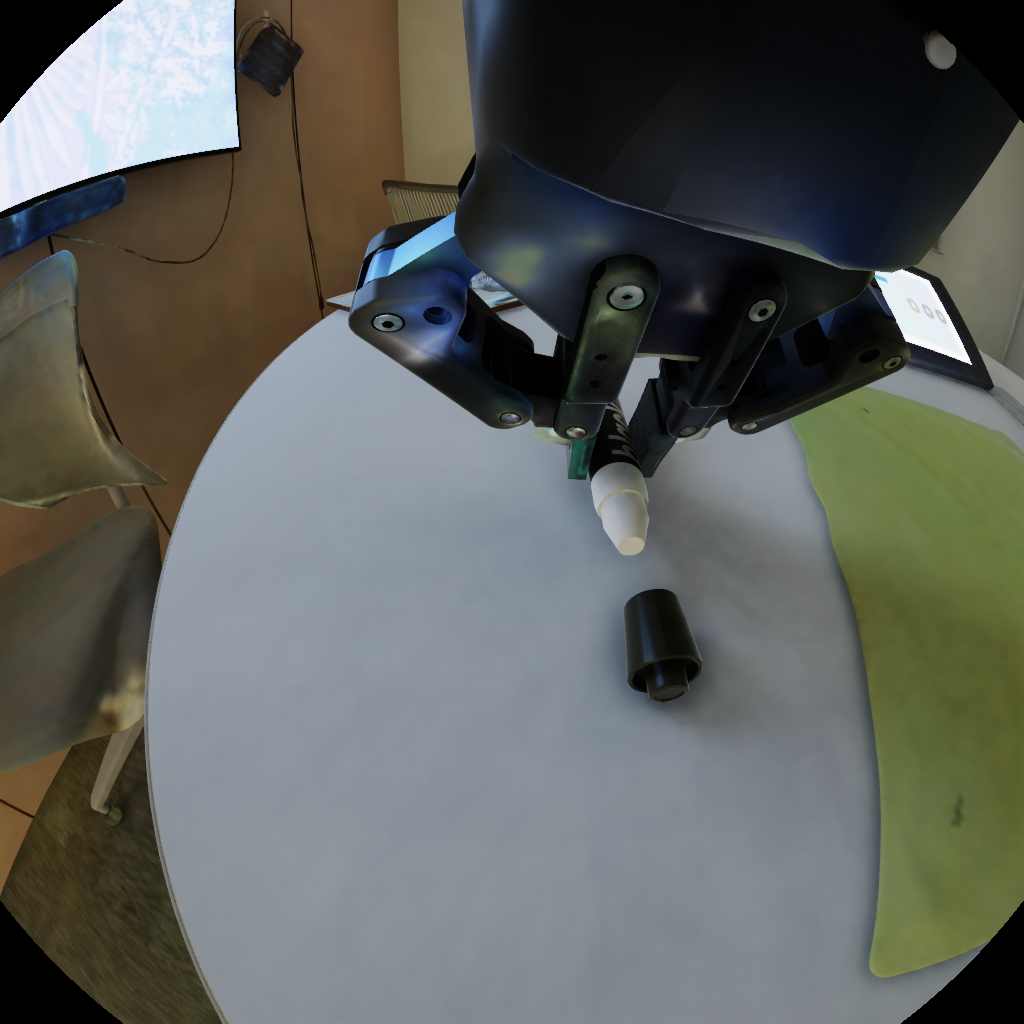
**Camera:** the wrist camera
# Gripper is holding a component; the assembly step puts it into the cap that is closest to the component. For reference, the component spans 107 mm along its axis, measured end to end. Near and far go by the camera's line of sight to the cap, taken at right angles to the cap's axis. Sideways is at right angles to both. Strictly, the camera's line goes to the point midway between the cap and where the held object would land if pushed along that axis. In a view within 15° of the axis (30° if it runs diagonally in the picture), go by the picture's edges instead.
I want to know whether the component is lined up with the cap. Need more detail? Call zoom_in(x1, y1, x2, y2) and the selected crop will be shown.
zoom_in(530, 460, 770, 700)
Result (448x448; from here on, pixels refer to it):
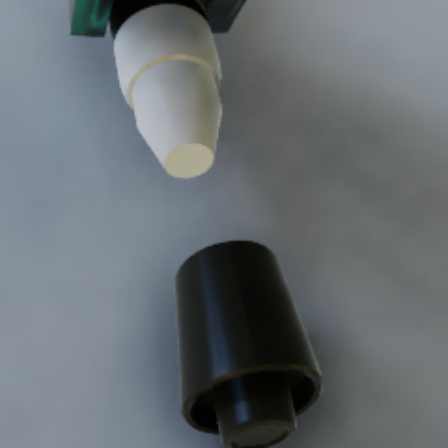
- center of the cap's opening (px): (226, 273)

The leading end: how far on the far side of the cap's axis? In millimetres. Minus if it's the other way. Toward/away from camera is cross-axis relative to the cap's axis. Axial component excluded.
-9.2

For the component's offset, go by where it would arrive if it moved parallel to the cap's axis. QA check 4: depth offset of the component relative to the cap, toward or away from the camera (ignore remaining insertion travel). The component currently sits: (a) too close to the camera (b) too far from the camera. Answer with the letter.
a
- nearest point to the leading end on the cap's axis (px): (207, 195)
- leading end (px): (188, 161)
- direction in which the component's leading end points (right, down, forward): [-0.03, 0.69, -0.73]
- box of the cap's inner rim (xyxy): [178, 242, 272, 300]
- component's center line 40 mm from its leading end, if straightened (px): (150, 12)
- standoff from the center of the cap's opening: 15.9 mm

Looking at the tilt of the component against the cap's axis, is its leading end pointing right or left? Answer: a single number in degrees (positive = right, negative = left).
-1
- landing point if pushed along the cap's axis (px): (207, 240)
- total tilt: 2°
